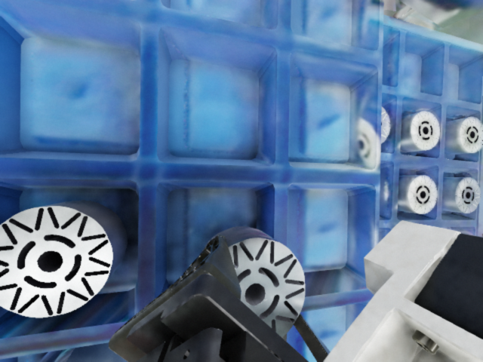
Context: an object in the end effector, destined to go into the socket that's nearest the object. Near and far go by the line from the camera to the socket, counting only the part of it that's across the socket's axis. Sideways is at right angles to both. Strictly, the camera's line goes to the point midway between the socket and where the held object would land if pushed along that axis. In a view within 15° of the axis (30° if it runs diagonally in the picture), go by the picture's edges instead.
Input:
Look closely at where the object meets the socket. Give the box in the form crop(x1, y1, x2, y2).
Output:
crop(110, 82, 390, 362)
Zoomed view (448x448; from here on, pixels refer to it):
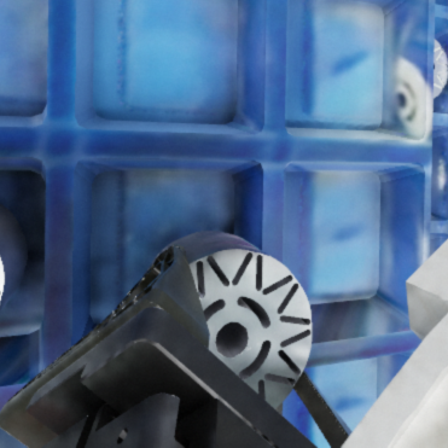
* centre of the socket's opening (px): (174, 259)
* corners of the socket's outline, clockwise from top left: (73, 156), (264, 159), (260, 348), (70, 373)
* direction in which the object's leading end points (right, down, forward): [-0.25, 0.01, 0.97]
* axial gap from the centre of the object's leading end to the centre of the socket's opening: 4.8 mm
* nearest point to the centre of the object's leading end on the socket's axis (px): (175, 262)
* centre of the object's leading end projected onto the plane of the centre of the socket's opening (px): (205, 297)
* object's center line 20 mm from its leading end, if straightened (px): (218, 318)

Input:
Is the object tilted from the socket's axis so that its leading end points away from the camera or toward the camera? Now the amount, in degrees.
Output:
away, 1°

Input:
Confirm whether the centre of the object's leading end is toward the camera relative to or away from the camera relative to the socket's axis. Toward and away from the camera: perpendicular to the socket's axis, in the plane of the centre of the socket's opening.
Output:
away

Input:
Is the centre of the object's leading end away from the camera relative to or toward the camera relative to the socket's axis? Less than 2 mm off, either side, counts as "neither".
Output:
away
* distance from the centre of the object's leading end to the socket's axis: 27.8 mm
